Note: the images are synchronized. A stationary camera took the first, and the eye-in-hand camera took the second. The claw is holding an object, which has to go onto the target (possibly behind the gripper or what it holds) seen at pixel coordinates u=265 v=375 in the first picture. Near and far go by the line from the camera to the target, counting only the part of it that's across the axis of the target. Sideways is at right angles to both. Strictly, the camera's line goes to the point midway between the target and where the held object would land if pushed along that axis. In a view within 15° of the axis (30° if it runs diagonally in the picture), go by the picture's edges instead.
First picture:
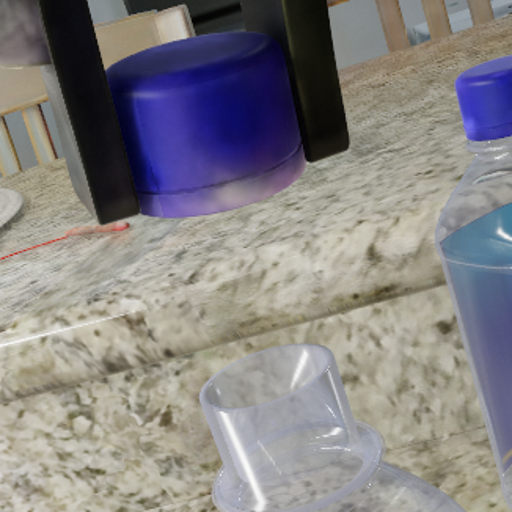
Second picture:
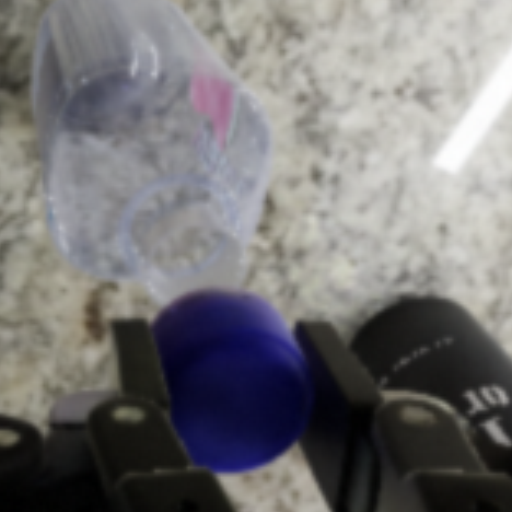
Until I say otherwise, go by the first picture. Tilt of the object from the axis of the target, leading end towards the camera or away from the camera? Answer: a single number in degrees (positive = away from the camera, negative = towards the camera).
7
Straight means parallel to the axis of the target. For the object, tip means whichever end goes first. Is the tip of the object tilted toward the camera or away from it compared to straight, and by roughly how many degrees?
Away from the camera, 7°
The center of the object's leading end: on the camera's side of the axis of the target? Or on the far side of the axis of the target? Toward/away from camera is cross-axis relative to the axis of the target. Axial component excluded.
Far side
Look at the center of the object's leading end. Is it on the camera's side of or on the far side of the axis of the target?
Far side
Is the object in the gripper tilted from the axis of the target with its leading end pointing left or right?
Left
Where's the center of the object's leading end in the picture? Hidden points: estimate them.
(215, 181)
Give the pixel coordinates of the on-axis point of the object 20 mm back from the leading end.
(188, 62)
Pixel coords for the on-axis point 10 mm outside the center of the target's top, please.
(248, 326)
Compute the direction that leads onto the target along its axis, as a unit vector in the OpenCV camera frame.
[0.31, 0.88, 0.36]
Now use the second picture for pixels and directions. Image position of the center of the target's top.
(194, 268)
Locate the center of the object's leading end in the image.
(214, 356)
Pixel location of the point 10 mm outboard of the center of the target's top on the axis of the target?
(203, 289)
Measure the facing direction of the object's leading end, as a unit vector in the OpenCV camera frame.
[-0.01, -0.41, 0.91]
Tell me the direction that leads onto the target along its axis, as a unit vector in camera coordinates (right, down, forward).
[-0.09, -0.53, 0.84]
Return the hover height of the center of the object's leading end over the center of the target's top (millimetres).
35.5 mm
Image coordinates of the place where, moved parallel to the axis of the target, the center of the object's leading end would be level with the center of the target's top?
(180, 272)
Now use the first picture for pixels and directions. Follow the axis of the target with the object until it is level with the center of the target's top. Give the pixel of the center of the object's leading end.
(280, 366)
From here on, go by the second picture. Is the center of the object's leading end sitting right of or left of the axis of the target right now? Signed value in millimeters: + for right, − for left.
-3.3
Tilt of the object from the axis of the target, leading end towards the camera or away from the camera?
Away
